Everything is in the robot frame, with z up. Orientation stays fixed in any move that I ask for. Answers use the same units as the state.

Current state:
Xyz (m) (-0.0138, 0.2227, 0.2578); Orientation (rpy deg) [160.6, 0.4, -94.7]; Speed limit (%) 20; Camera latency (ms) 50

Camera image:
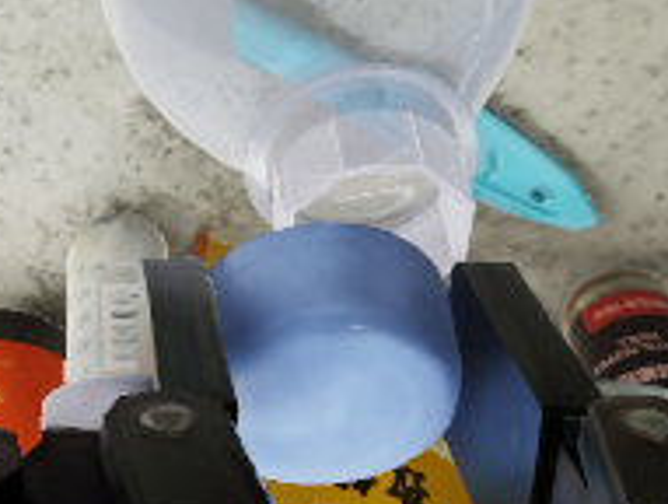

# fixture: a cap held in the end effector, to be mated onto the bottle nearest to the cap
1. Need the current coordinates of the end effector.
(-0.0138, 0.2227, 0.2578)
